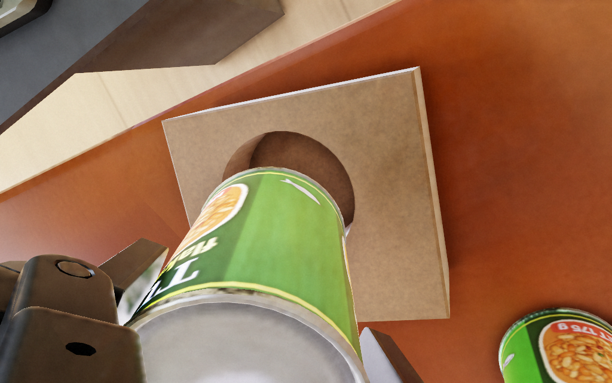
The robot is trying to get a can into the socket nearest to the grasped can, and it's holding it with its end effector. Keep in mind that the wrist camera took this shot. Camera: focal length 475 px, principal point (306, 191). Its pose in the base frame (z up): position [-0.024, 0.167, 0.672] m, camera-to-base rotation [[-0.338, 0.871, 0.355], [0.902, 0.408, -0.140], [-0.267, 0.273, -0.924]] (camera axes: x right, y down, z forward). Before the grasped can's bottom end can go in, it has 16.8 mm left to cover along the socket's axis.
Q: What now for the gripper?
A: Swing the can's tail end 15° to the left, pivoting on its leading end. Shift the can 8.9 mm toward the top of the picture. Then guide it straight in.
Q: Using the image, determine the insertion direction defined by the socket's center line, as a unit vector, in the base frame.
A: [0.00, 0.00, -1.00]
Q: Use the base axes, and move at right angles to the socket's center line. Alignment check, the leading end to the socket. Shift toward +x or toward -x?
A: -x
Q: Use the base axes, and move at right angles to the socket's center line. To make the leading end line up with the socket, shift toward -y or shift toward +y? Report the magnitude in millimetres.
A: -y, 3.2 mm
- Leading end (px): (271, 238)
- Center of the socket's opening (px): (285, 200)
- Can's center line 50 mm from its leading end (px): (254, 313)
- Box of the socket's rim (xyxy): [221, 131, 354, 265]
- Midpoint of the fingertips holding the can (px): (254, 320)
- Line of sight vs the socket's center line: 25°
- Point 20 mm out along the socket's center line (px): (267, 217)
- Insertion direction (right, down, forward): [0.27, -0.27, 0.92]
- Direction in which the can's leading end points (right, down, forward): [0.02, -0.30, 0.95]
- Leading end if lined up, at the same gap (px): (270, 214)
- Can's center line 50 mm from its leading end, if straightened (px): (208, 307)
